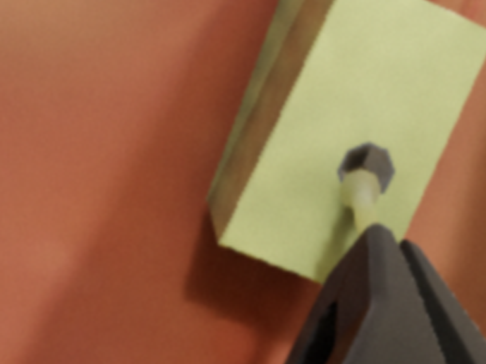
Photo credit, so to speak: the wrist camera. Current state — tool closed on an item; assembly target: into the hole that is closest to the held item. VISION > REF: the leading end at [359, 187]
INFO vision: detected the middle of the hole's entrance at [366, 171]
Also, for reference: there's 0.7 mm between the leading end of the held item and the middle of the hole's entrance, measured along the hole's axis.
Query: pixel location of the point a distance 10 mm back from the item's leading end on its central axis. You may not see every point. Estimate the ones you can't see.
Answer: [364, 210]
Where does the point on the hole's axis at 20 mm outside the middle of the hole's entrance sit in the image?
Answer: [394, 209]
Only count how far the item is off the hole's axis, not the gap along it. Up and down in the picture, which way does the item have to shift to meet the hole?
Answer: Up
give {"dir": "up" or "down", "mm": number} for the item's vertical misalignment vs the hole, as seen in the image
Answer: {"dir": "down", "mm": 3}
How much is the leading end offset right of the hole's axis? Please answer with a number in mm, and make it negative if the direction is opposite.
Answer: -2
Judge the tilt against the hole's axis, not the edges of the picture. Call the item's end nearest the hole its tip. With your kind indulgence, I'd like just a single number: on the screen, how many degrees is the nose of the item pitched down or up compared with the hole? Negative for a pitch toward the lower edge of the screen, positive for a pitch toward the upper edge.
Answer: +5°
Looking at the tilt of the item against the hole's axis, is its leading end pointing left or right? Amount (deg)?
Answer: Right, 9°
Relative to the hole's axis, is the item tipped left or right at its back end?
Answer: Left
